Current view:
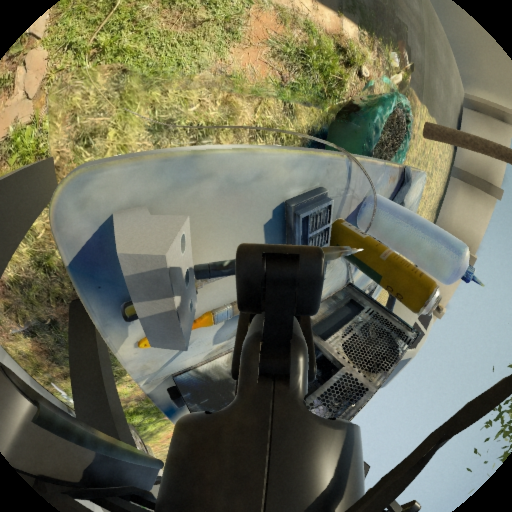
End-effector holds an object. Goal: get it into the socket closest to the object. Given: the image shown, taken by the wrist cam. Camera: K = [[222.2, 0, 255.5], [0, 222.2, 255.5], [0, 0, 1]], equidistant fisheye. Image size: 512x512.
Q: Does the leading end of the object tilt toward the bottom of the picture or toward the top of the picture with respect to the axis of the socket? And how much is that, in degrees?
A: down, 10°
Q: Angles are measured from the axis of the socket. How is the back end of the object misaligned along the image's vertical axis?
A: Tilted up
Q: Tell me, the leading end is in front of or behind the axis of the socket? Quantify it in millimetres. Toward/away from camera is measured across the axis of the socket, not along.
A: Unclear from this view: somewhere between 1 mm in front and 13 mm behind. A closer look or another angle would help.
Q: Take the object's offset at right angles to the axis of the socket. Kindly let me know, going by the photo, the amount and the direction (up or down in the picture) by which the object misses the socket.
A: Up, 4 mm
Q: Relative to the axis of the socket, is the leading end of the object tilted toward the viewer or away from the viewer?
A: toward
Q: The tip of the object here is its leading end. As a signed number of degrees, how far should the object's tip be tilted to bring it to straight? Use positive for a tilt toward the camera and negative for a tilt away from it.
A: -5°
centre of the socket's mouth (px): [187, 277]
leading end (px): [194, 272]
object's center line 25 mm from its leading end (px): [227, 268]
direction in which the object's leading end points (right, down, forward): [-0.98, 0.13, -0.17]
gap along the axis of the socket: 5 mm
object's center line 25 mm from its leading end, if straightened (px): [227, 274]
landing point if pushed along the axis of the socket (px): [188, 272]
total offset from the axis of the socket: 5 mm
